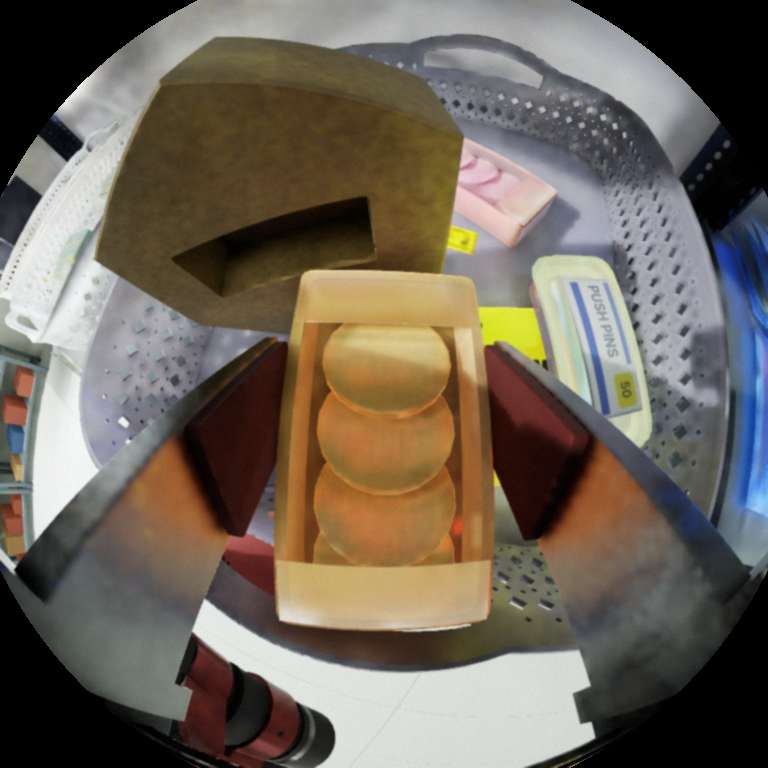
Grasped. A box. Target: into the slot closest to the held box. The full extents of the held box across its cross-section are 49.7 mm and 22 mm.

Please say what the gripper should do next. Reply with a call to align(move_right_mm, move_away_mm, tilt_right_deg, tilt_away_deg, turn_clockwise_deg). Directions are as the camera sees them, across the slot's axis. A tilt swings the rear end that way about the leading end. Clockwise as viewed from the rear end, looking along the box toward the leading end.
align(-31.1, -15.6, 9, 6, -8)
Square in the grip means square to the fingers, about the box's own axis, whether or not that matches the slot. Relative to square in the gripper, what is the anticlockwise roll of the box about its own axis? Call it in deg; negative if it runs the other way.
-2
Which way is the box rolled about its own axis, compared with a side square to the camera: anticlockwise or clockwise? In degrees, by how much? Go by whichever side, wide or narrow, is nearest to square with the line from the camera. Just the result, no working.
clockwise, 3°
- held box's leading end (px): (386, 292)
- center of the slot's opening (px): (276, 253)
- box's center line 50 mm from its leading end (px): (384, 459)
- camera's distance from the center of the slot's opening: 8.4 cm
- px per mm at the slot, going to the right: 3.6
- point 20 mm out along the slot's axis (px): (274, 319)
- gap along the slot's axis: 0.007 m
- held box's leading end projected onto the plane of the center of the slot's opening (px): (383, 273)
